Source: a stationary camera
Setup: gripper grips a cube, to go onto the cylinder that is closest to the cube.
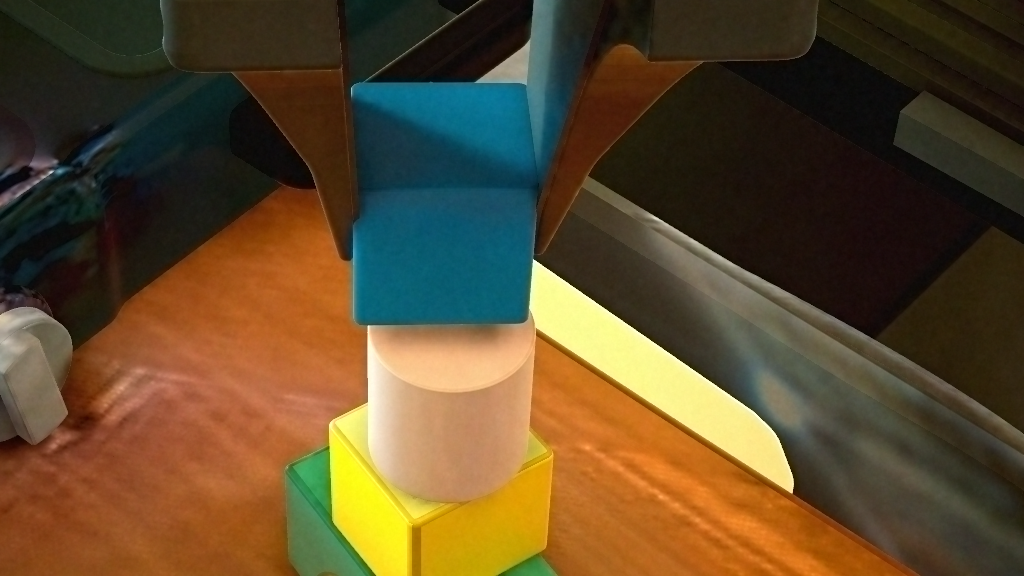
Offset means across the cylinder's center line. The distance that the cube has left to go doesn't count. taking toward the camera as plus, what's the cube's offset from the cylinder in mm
-8.4 mm
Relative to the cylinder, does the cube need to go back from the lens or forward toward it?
Forward toward the lens, 8.4 mm.
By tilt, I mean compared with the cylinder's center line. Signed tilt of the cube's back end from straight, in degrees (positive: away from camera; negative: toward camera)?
+5°
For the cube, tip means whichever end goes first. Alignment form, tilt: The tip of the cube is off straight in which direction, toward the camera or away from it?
The tip is off straight by 5° toward the camera.
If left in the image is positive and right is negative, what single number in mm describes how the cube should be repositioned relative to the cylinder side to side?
-2.6 mm
